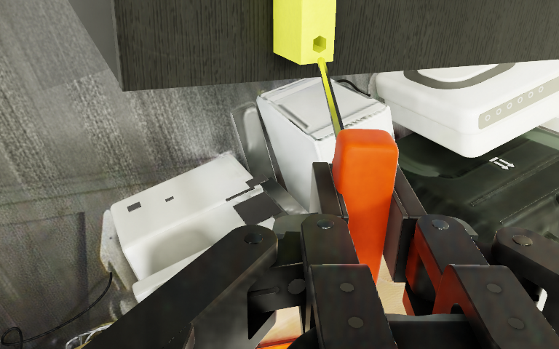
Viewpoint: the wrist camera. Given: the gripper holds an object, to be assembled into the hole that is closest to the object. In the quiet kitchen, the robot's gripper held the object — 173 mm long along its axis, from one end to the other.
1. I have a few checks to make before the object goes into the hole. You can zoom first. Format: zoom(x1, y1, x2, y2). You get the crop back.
zoom(280, 10, 380, 110)
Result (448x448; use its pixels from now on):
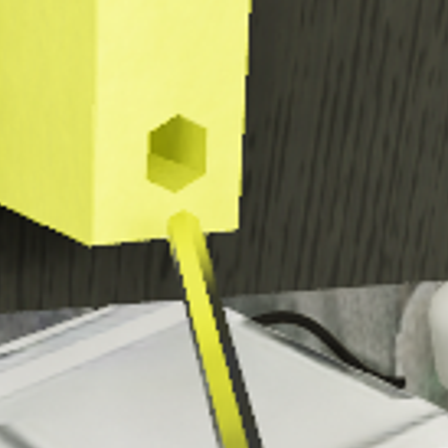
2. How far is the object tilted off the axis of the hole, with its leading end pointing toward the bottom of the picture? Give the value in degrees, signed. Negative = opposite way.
-15
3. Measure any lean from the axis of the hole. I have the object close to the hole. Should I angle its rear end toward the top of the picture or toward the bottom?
Top
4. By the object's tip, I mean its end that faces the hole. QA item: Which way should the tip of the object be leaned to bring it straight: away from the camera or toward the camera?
The tip should be leaned 22° toward the camera.
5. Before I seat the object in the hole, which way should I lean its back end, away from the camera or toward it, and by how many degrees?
Away from the camera, by 22 degrees.
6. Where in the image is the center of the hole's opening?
x=176, y=153
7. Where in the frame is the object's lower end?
x=182, y=223
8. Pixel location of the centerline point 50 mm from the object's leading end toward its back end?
x=212, y=366
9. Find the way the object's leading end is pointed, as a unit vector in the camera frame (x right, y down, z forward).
[0.00, -0.53, 0.85]
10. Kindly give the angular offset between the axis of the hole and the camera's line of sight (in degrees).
32°
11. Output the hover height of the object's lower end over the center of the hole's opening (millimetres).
5.9 mm
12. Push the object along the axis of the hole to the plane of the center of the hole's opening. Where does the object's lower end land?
x=161, y=215
